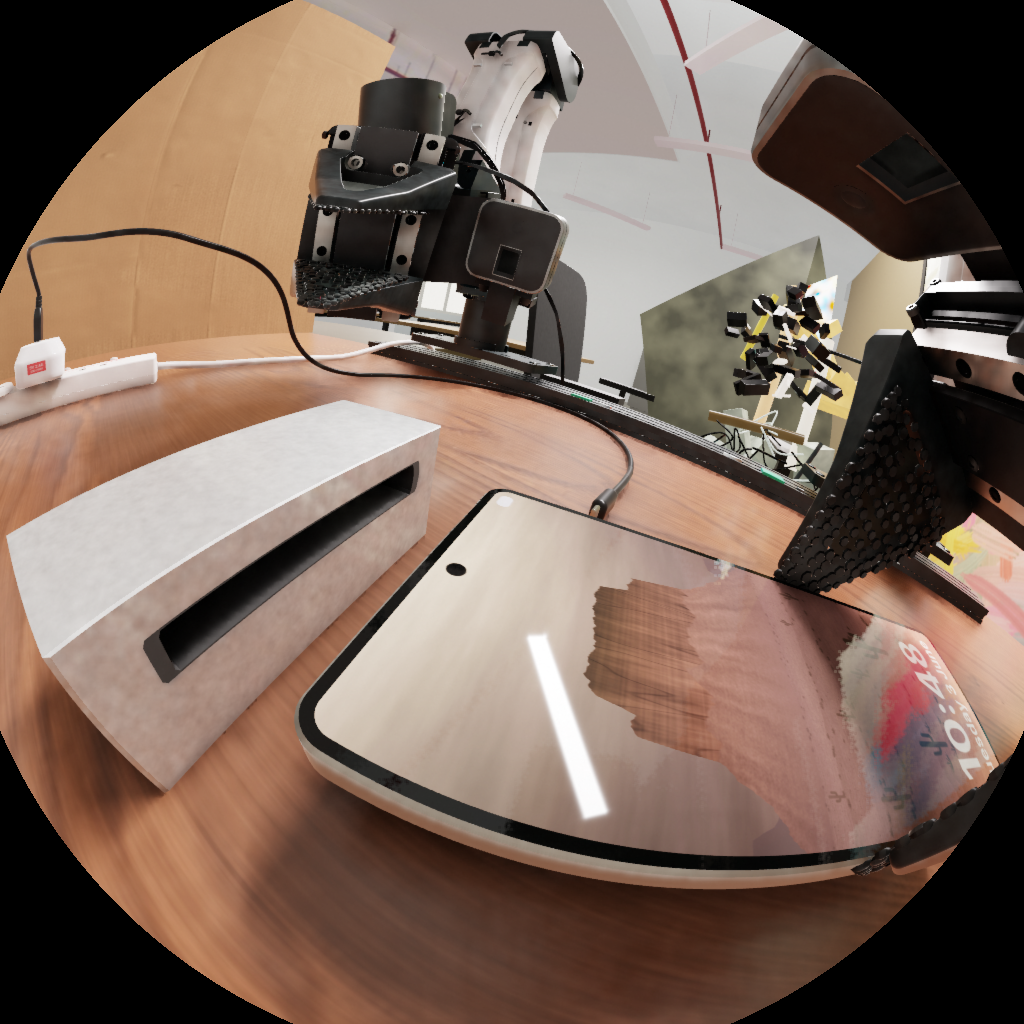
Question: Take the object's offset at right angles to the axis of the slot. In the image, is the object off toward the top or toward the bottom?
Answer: Top
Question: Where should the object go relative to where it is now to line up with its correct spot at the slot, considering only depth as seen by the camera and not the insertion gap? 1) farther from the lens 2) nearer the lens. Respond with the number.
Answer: 1
